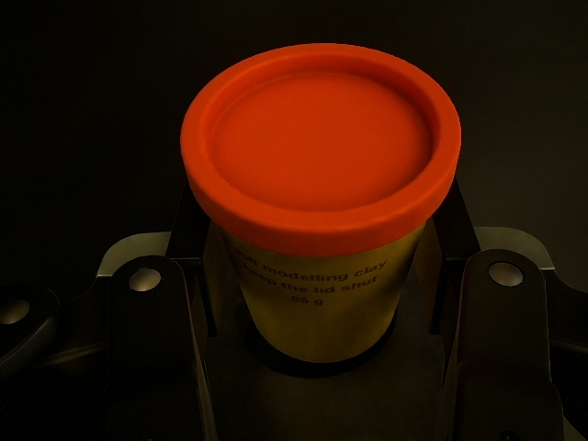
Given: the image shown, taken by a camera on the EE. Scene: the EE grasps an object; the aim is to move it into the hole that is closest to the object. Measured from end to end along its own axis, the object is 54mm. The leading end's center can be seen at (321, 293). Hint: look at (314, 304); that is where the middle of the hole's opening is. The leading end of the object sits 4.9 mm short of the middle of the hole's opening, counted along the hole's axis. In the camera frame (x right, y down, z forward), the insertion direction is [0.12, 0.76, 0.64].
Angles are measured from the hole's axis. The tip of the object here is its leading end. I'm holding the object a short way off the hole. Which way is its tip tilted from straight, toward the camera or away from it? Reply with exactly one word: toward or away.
away
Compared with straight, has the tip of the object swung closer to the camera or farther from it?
farther
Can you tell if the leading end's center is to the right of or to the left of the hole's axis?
right
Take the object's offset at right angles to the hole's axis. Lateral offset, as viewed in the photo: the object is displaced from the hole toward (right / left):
Right
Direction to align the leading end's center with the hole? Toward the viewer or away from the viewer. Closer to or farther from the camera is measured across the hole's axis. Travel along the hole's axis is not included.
away
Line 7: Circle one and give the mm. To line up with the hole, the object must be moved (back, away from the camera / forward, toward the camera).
Back, away from the camera, 1.1 mm
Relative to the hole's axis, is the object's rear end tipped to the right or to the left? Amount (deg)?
3 degrees right
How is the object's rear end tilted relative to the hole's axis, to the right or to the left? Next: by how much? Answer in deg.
3 degrees right
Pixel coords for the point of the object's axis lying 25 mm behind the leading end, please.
(320, 228)
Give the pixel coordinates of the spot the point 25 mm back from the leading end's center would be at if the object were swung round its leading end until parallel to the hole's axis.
(312, 217)
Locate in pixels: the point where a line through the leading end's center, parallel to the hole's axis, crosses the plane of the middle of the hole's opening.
(323, 306)
